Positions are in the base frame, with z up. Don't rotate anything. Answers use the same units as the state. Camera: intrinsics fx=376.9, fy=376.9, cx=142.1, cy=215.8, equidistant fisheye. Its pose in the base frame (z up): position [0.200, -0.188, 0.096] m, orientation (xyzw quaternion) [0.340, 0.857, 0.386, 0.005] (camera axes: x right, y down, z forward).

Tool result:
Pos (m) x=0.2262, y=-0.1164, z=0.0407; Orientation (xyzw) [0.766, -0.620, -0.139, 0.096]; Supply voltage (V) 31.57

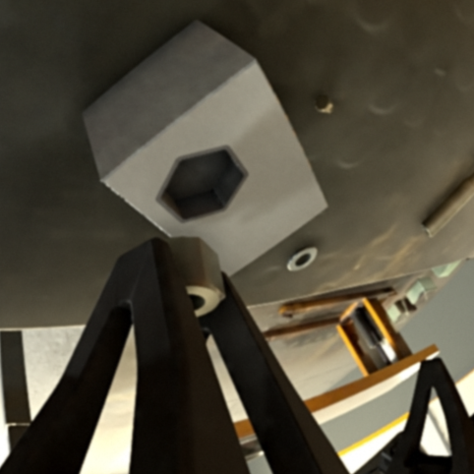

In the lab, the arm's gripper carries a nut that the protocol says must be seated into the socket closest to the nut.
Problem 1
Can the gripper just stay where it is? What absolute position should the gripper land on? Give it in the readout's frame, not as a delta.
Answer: x=0.2262, y=-0.1164, z=0.0407
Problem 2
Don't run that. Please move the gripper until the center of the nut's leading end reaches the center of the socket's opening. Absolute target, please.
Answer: x=0.2108, y=-0.1239, z=0.0337
